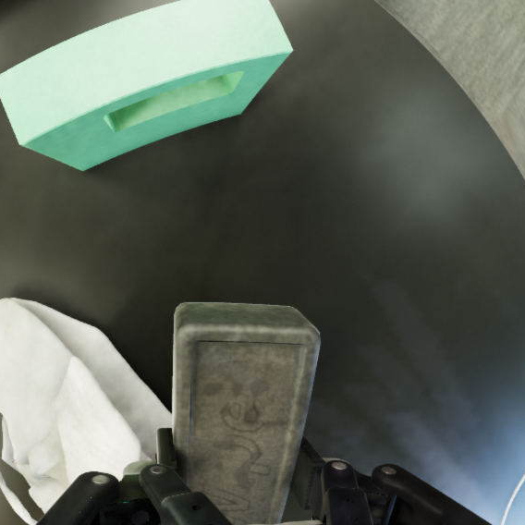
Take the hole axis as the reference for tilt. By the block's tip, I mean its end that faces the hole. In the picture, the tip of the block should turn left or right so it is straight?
left
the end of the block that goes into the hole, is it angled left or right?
right
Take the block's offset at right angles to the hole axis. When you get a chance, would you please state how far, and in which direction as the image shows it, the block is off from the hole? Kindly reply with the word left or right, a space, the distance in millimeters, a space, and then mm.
left 2.6 mm
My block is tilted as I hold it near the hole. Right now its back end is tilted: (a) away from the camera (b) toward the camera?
b
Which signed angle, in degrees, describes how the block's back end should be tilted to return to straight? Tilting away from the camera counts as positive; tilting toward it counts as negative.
+2°
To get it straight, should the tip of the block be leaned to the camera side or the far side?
Lean it 2° to the camera side.
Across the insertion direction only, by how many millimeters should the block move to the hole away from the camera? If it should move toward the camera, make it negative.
+24.3 mm
